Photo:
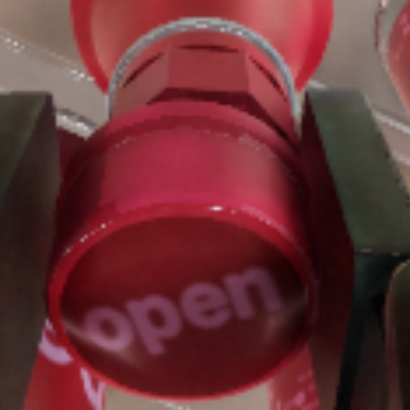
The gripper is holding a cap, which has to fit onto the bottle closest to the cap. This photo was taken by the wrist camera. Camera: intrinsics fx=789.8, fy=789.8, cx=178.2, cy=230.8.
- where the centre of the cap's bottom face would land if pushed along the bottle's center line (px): (184, 197)
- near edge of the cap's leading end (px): (185, 99)
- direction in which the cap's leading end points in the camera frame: [0.01, -0.60, 0.80]
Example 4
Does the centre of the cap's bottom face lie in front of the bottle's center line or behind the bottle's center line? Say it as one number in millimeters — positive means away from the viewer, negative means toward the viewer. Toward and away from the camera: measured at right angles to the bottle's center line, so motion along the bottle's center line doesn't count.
3
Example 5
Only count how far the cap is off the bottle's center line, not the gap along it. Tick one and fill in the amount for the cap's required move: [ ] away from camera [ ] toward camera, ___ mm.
Toward camera, 3 mm
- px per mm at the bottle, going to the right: 8.5
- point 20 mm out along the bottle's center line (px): (200, 279)
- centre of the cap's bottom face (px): (184, 212)
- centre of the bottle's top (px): (200, 178)
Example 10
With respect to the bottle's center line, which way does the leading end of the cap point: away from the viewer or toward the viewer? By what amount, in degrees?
4° toward
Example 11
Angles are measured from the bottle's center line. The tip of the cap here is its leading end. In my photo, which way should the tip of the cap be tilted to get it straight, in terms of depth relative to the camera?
Away from the camera
